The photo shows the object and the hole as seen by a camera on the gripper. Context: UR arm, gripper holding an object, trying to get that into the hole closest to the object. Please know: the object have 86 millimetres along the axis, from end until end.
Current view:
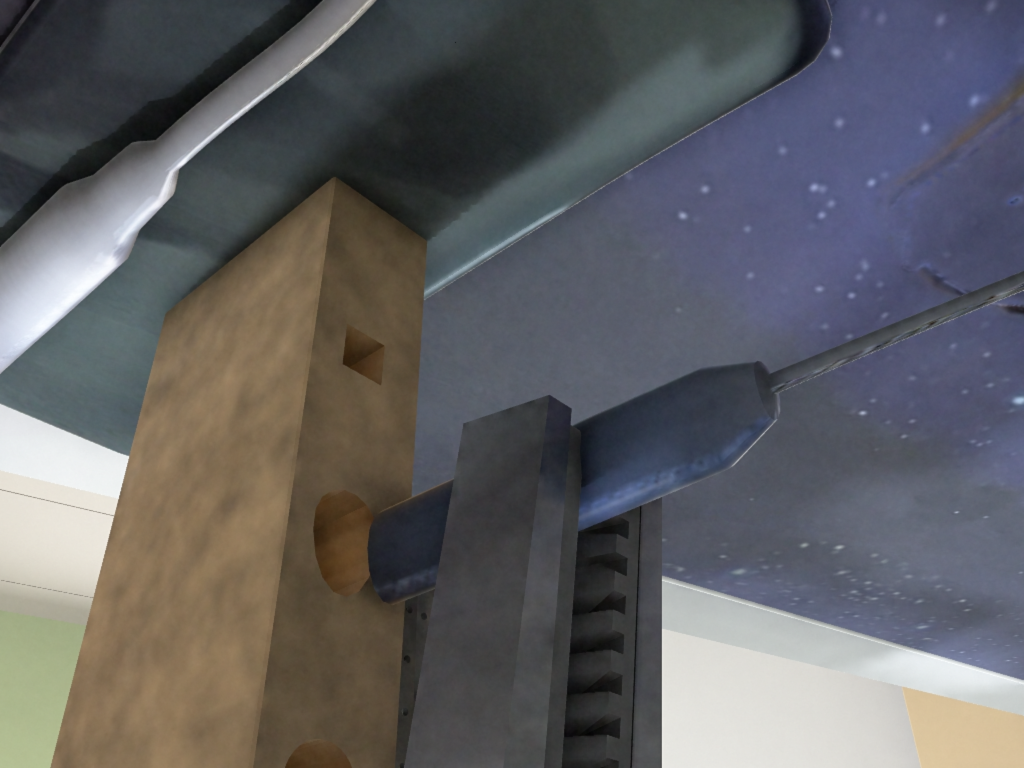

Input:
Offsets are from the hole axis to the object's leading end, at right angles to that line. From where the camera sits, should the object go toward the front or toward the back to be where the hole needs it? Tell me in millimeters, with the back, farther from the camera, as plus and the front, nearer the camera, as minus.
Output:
-5 mm
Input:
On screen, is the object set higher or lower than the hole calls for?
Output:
lower
